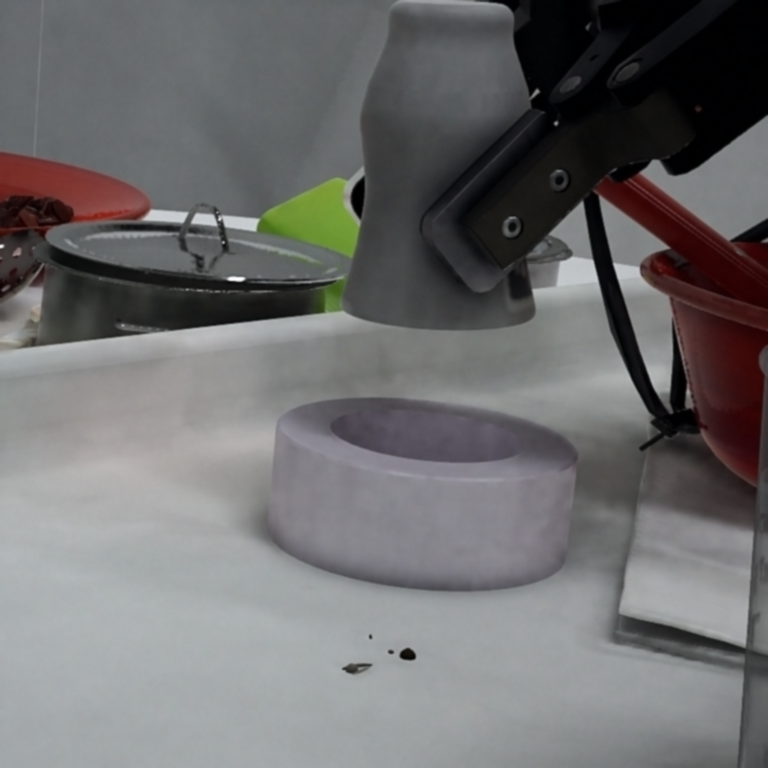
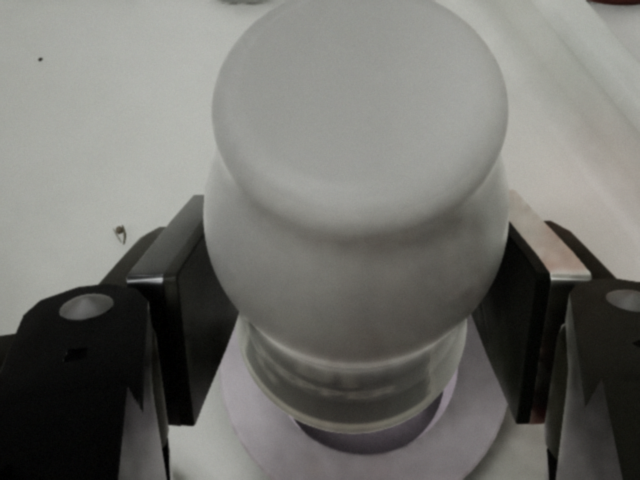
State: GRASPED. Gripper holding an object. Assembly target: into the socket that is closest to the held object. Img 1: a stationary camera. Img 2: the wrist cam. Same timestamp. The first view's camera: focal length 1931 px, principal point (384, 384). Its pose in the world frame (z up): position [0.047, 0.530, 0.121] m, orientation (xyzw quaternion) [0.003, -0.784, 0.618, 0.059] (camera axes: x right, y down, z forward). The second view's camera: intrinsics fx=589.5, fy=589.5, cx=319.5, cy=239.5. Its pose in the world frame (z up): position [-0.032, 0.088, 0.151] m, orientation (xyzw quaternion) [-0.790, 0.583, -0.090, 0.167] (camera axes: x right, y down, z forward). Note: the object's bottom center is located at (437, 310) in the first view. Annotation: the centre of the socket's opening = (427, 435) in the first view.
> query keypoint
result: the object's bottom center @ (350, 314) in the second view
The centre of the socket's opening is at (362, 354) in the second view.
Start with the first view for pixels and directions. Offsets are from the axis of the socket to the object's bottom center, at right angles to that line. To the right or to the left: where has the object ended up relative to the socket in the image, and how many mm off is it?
To the left, 1 mm
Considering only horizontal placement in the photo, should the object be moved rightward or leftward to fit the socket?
It should be moved rightward.
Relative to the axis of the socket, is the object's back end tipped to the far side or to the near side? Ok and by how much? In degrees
0°
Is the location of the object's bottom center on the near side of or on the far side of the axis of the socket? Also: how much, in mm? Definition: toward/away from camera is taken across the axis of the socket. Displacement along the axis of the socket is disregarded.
3 mm to the near side
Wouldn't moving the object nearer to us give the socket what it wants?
No
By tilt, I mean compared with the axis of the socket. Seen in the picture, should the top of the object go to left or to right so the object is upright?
right
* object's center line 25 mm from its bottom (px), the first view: (442, 202)
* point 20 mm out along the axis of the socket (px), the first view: (436, 352)
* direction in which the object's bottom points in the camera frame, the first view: [-0.04, 0.97, 0.23]
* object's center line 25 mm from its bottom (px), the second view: (352, 266)
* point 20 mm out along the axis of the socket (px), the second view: (364, 336)
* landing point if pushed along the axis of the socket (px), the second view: (350, 346)
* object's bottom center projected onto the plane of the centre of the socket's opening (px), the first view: (424, 438)
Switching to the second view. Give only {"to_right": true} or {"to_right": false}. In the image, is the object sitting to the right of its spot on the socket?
{"to_right": false}
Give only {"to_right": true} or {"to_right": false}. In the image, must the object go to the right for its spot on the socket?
{"to_right": true}
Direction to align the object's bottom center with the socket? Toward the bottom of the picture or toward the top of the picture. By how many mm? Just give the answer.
2 mm down
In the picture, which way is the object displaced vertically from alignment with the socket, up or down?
Up
